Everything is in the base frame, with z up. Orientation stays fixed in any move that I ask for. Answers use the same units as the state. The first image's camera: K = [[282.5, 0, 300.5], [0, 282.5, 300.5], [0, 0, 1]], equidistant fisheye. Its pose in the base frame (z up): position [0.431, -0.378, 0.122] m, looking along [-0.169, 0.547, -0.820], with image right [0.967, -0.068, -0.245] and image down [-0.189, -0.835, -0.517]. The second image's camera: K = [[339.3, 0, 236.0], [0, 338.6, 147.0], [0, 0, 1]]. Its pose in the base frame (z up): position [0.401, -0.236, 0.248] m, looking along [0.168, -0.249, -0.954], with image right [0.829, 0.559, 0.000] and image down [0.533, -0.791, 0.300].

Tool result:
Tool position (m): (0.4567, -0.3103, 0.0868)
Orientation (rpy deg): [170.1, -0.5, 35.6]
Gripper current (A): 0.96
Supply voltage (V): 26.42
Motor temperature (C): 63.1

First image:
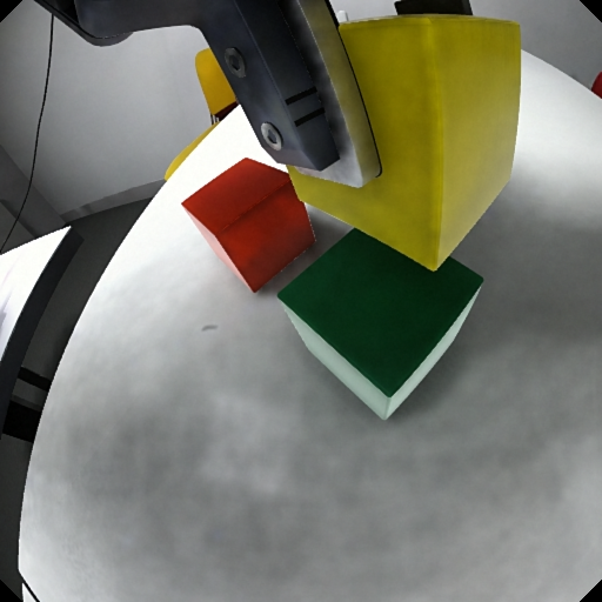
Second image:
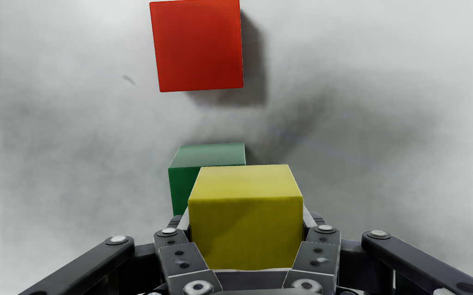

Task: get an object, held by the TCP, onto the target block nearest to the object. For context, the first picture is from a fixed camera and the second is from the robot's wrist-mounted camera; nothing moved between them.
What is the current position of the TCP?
(0.4567, -0.3103, 0.0868)

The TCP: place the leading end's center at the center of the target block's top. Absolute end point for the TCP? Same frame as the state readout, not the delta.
(0.4425, -0.3298, 0.0657)
